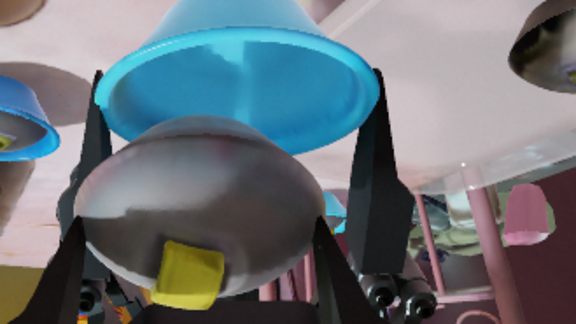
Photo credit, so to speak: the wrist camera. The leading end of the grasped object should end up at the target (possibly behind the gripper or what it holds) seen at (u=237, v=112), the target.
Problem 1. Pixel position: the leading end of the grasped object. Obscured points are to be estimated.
(203, 166)
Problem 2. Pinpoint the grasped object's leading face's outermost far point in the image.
(205, 211)
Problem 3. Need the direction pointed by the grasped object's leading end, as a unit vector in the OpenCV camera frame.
[-0.01, -0.69, 0.73]
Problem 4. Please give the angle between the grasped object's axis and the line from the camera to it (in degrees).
49
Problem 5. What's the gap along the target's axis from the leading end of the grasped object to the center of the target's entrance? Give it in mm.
13 mm
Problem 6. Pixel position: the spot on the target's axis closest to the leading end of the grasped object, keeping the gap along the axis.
(239, 155)
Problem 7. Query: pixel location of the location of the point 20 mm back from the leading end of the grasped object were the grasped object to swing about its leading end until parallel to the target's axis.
(203, 238)
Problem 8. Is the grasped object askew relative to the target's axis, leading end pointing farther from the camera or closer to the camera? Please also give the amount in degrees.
20° farther
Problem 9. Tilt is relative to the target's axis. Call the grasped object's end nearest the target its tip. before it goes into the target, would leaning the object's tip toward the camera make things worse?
no
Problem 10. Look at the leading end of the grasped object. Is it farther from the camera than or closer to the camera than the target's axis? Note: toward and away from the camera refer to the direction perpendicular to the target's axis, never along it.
Farther
